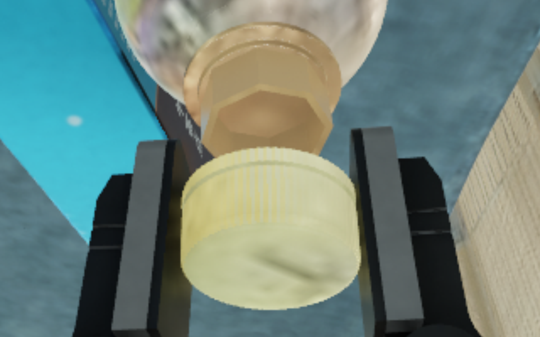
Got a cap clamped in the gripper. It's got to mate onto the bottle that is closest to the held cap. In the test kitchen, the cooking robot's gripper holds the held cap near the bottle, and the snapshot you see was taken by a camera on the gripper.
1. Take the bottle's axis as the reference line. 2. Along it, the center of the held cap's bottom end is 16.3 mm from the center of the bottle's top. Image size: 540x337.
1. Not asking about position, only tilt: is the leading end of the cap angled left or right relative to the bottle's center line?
right
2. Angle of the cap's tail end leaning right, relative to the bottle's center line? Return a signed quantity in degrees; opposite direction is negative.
-4
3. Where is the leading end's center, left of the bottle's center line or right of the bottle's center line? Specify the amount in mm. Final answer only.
left, 1 mm
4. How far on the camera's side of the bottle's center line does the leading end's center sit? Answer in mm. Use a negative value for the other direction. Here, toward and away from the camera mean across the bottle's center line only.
-1
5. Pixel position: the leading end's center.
(269, 202)
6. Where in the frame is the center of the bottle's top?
(266, 134)
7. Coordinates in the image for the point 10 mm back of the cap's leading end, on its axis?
(269, 250)
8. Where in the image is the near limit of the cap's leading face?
(263, 146)
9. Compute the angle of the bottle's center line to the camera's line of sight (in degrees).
45 deg
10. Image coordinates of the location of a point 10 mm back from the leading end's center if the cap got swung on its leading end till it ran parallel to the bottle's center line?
(272, 248)
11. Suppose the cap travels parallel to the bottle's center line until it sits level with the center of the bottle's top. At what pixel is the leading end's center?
(263, 136)
